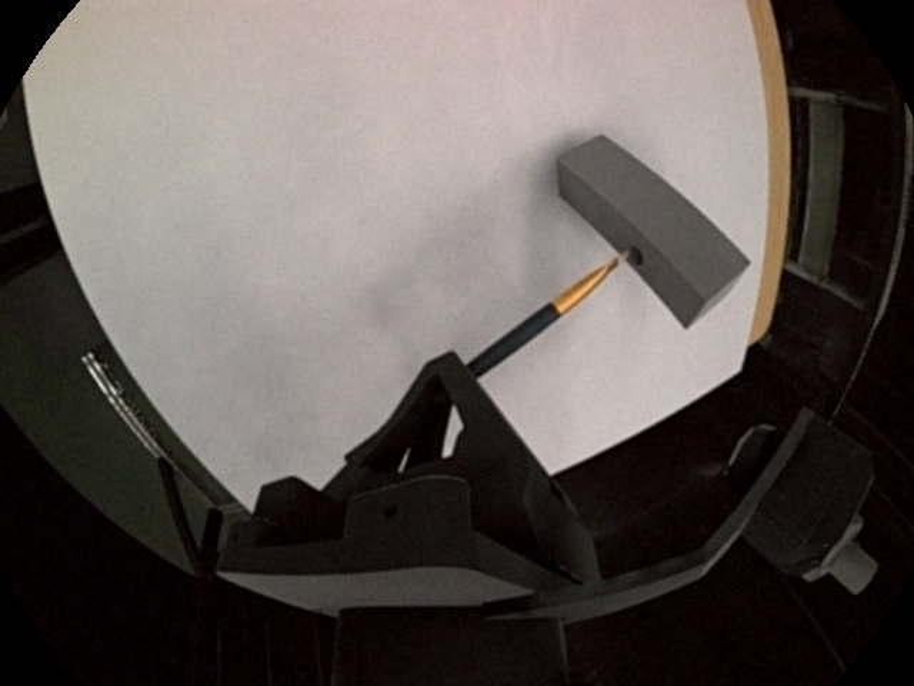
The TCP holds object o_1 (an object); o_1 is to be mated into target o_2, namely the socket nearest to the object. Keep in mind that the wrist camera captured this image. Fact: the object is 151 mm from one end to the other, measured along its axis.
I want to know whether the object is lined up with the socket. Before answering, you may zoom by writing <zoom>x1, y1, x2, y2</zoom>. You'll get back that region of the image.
<zoom>520, 170, 670, 320</zoom>
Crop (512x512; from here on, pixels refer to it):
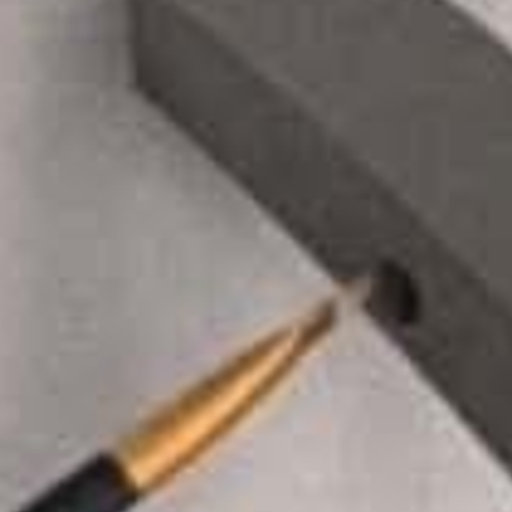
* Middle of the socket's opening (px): [397, 293]
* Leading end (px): [374, 279]
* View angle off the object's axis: 62°
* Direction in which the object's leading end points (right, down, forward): [0.80, -0.59, -0.06]
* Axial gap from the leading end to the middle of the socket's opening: 1.7 mm
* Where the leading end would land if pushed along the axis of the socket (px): [383, 273]
